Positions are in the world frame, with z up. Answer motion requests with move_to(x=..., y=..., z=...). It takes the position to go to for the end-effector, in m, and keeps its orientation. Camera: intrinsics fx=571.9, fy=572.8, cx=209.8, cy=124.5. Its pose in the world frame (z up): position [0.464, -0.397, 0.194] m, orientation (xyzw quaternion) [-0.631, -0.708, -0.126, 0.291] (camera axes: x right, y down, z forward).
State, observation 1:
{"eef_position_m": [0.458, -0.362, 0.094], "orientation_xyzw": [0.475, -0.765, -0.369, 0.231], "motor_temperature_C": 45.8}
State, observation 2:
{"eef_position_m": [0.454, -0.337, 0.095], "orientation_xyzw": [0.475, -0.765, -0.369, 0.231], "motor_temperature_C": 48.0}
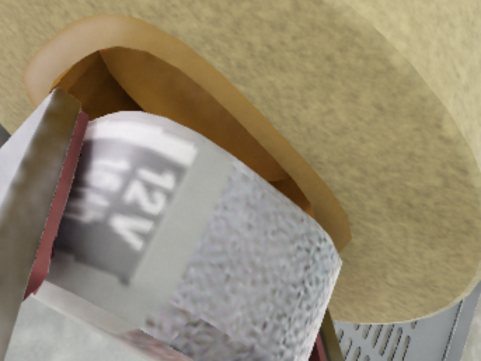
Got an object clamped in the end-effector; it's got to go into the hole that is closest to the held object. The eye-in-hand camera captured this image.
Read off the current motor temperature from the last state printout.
48.0 C
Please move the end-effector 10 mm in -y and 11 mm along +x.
move_to(x=0.465, y=-0.347, z=0.095)
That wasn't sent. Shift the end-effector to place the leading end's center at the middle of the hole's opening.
move_to(x=0.447, y=-0.340, z=0.089)
